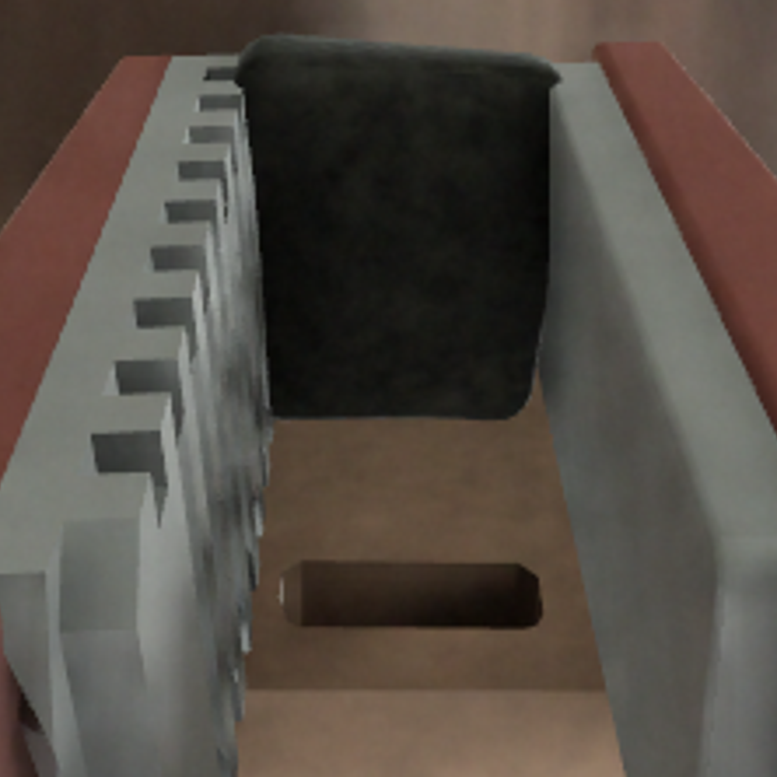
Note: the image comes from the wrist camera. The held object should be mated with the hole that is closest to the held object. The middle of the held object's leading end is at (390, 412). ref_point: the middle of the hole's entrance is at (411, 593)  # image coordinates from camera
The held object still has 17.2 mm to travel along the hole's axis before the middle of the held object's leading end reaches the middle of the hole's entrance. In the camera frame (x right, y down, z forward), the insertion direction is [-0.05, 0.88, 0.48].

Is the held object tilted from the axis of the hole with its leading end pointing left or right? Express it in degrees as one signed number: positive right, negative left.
-1
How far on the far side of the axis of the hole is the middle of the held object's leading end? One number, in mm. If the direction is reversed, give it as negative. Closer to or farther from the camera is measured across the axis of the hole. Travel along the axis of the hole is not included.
-4.2
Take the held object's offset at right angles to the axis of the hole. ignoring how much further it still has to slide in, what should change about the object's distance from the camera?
make it farther
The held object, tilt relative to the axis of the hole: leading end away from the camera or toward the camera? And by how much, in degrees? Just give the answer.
1 degree toward
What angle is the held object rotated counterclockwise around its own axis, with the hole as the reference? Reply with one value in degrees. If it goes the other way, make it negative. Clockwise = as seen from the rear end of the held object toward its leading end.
0
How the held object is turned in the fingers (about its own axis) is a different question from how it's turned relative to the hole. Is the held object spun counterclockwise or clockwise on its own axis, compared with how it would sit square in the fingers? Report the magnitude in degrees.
1 degree clockwise
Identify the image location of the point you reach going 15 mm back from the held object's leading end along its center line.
(403, 169)
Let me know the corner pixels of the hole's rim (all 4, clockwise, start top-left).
(282, 560), (535, 562), (546, 628), (276, 627)
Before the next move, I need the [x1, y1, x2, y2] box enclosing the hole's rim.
[276, 560, 546, 628]
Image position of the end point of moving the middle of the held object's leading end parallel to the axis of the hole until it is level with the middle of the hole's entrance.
(381, 638)
